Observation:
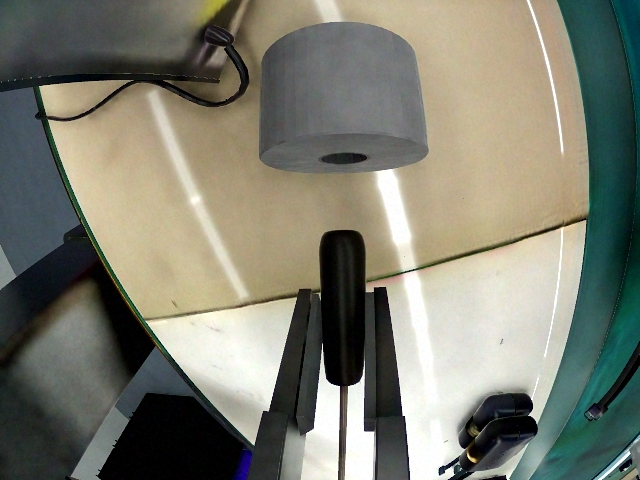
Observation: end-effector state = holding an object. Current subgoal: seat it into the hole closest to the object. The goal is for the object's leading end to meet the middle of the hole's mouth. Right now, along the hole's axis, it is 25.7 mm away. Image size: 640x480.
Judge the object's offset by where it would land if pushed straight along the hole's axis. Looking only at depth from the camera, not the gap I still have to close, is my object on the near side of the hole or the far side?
It's on the near side.
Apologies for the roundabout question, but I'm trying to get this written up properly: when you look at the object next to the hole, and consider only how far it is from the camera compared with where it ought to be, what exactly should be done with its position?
Move it farther from the camera
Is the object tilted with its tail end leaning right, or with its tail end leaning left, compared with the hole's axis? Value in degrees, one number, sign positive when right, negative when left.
-0.1
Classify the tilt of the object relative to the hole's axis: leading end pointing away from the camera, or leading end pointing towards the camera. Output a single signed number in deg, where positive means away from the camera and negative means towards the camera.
4.7
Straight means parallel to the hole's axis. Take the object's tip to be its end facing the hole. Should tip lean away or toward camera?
toward
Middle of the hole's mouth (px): [344, 158]
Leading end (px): [341, 230]
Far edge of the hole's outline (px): [344, 163]
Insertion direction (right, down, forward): [-0.03, -1.00, -0.04]
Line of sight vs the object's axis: 86.0 degrees
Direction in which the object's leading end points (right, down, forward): [-0.02, -1.00, 0.04]
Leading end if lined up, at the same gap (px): [346, 230]
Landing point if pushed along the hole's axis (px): [338, 155]
